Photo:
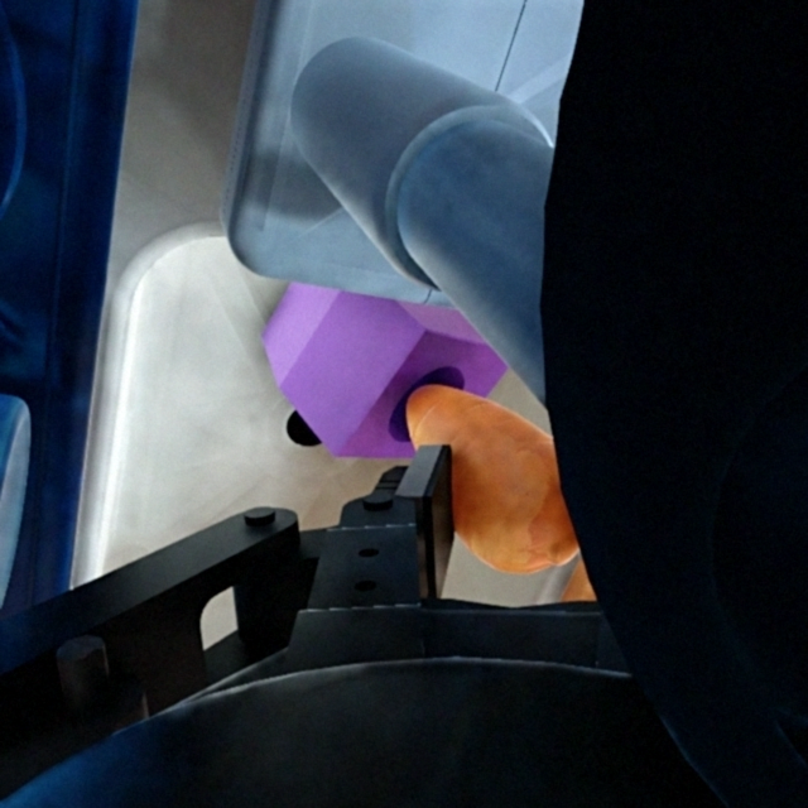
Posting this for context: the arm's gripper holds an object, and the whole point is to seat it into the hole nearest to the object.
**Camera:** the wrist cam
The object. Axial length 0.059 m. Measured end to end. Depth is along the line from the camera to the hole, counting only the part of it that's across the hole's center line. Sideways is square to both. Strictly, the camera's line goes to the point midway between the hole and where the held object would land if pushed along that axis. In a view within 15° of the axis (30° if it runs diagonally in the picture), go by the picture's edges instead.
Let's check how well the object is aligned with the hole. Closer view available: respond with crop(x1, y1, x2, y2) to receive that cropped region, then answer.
crop(230, 270, 620, 660)
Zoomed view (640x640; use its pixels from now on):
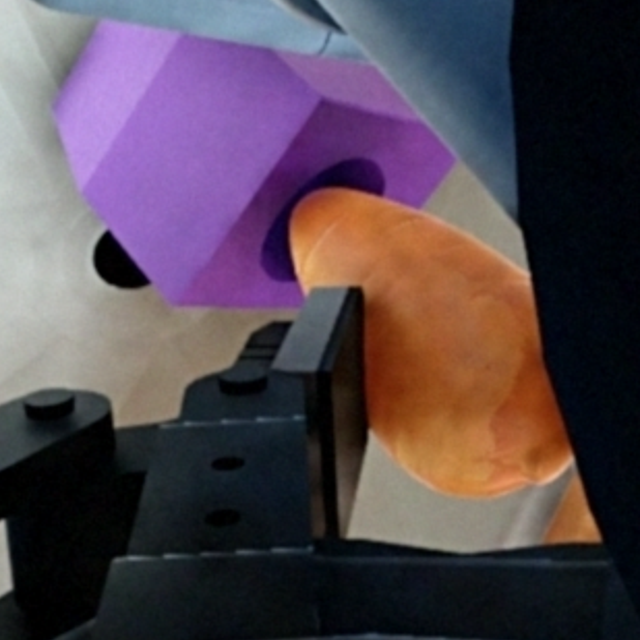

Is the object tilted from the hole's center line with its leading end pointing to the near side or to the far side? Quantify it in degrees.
8 degrees to the far side

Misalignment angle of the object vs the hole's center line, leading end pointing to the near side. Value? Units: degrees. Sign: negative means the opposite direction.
-8
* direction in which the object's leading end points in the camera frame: [-0.53, -0.59, 0.61]

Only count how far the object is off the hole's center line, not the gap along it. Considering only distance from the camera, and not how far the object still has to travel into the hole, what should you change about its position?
Move it farther from the camera

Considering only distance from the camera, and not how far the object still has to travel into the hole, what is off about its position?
It is too close to the camera
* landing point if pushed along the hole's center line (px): (303, 195)
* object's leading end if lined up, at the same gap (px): (331, 228)
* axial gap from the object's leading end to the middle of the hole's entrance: 1.7 mm
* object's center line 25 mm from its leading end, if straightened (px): (411, 309)
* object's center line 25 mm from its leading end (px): (403, 301)
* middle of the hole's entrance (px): (324, 221)
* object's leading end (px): (310, 202)
